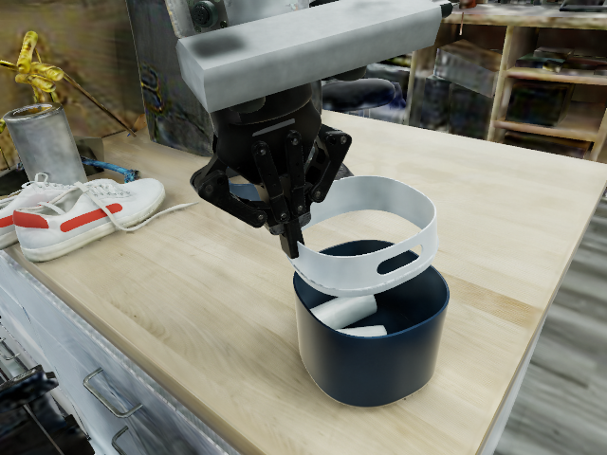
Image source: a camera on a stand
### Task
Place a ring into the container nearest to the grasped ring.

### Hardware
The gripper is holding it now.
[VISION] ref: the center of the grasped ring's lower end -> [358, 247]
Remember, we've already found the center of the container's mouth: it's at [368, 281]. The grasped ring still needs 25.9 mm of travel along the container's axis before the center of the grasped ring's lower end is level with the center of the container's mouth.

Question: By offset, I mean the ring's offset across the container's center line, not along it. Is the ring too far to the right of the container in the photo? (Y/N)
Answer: N

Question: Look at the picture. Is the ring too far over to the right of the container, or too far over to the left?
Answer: left

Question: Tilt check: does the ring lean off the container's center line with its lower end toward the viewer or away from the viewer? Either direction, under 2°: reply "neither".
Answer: neither

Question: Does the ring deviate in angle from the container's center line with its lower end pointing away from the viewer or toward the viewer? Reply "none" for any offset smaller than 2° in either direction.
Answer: none

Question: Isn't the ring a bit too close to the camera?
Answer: No

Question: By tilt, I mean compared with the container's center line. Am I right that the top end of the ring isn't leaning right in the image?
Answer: Yes

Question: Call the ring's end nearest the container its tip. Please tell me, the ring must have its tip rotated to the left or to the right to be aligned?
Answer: To the left.

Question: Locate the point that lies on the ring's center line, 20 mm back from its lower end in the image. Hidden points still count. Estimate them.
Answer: [357, 229]

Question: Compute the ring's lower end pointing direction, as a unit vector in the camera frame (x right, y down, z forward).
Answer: [0.14, 0.84, 0.53]

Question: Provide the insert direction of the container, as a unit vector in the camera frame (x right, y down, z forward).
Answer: [0.04, 0.85, 0.53]

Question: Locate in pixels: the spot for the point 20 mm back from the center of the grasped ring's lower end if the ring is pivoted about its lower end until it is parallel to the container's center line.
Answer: [359, 229]

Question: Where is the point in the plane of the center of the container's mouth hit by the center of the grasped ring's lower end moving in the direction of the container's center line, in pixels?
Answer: [358, 269]
